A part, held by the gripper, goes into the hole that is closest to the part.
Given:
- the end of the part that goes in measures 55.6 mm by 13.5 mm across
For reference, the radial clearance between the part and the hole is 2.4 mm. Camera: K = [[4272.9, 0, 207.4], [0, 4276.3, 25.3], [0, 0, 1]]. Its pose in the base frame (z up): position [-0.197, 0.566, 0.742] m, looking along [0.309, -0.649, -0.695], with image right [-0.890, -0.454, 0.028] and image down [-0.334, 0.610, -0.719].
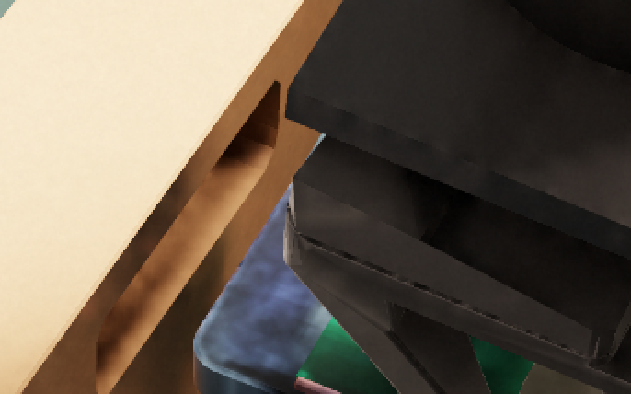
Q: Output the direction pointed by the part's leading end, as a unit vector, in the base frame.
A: [1.00, 0.01, 0.00]
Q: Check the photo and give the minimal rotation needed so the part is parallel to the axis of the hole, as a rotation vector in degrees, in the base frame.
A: [0, 0, -1]
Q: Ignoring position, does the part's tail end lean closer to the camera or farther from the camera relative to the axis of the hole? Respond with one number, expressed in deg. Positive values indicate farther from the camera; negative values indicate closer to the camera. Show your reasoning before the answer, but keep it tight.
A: If it were straight, the part would be seen about 74° from end-on
It's seen about 74° from end-on
Its tail end leans 74 - 74 = 0°
Answer: 0
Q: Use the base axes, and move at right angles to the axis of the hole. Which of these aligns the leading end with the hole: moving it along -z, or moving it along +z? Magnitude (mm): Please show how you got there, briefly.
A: Move down in the image ≈ 2.9 mm, along [0.00, 0.76, -0.65]
Move farther from the camera ≈ 1.6 mm, along [0.00, -0.65, -0.76]
z: 2.9 × -0.65 + 1.6 × -0.76 = -3.1 mm
Answer: -z, 3.1 mm
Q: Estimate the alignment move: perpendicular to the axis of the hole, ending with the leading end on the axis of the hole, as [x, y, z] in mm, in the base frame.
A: [0.0, 1.2, -3.1]
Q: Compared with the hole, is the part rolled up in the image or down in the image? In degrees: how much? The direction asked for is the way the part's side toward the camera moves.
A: down, 3°
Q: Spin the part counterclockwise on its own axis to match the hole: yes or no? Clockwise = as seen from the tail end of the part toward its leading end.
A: no
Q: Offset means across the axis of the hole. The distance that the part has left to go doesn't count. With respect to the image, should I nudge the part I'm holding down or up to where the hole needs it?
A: down
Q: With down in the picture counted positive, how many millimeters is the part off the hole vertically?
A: -2.9 mm
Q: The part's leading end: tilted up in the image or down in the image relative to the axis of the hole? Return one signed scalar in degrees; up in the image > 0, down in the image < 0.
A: 0
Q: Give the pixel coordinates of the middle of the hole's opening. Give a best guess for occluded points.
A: [190, 238]
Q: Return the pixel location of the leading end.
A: [263, 246]
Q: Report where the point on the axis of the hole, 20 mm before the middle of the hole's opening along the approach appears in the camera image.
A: [309, 285]
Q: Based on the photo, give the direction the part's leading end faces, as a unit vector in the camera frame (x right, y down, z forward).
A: [-0.90, -0.33, 0.30]
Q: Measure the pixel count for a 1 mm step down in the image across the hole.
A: 6.6
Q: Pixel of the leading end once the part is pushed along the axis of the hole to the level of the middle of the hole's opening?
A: [194, 219]
